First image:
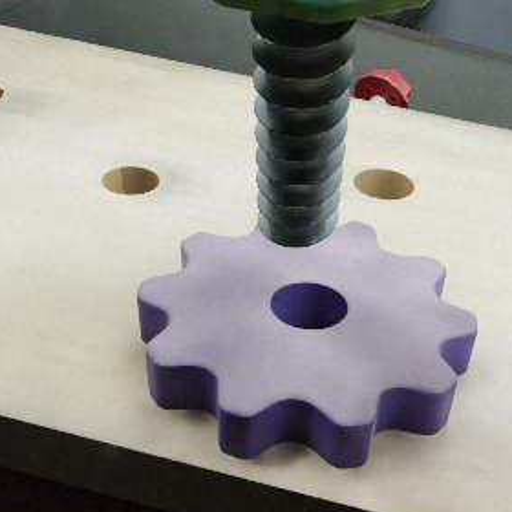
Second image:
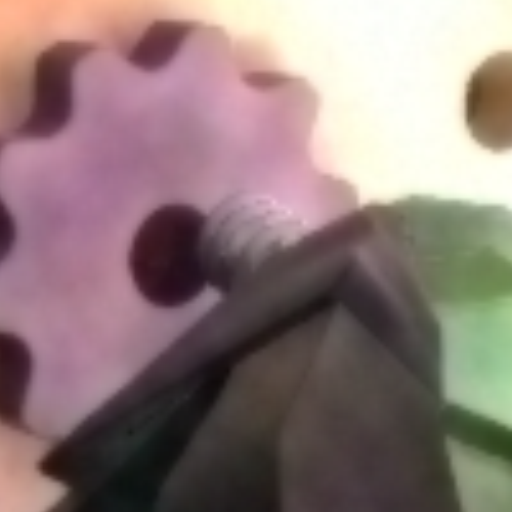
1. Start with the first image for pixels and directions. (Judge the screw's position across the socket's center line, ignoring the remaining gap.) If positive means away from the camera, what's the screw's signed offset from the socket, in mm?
+2.4 mm

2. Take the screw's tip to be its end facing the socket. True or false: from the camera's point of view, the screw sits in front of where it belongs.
False

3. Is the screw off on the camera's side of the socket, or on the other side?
the other side

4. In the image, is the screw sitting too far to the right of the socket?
No

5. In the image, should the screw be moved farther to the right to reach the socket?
Yes

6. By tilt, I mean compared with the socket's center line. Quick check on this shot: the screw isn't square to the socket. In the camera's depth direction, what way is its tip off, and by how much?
Away from the camera, 17.3°

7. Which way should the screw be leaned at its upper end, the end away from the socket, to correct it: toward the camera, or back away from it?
Back away from it

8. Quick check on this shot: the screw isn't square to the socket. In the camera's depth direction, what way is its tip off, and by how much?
Away from the camera, 17.3°
